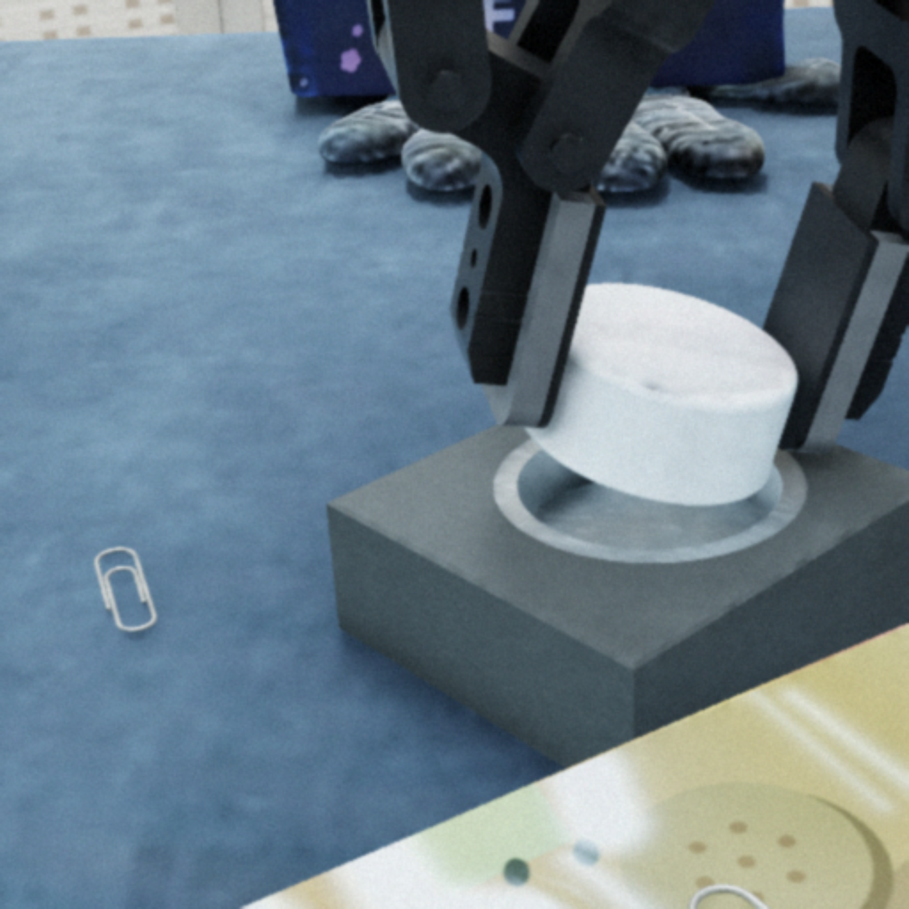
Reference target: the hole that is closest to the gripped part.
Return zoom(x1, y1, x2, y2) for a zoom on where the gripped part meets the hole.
zoom(359, 160, 909, 710)
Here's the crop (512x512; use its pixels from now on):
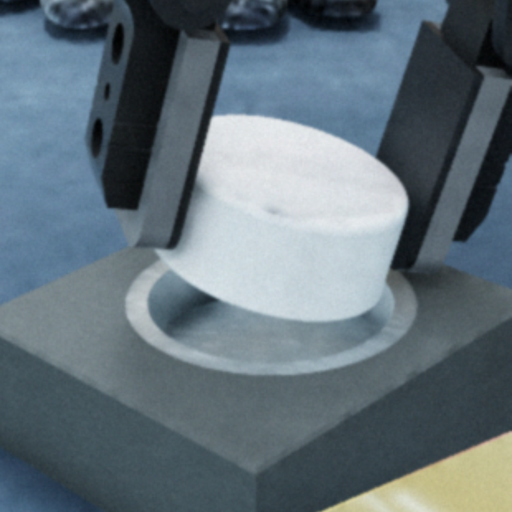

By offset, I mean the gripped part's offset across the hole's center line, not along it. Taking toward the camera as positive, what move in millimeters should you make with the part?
1.6 mm

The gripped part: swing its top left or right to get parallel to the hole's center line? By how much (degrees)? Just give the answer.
Left, 15 degrees

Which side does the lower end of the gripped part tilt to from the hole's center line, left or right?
Left

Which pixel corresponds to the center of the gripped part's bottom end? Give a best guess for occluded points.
(264, 256)

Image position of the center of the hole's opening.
(269, 299)

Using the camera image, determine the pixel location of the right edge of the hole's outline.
(394, 299)

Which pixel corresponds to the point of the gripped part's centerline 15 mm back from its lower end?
(289, 178)

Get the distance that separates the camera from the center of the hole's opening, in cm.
26.0 cm

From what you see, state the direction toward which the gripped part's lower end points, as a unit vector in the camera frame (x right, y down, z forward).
[-0.21, 0.85, 0.48]

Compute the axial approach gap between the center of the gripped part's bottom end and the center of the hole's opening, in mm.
7.3 mm

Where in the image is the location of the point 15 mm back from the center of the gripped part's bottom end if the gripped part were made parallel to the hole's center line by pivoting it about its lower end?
(264, 175)
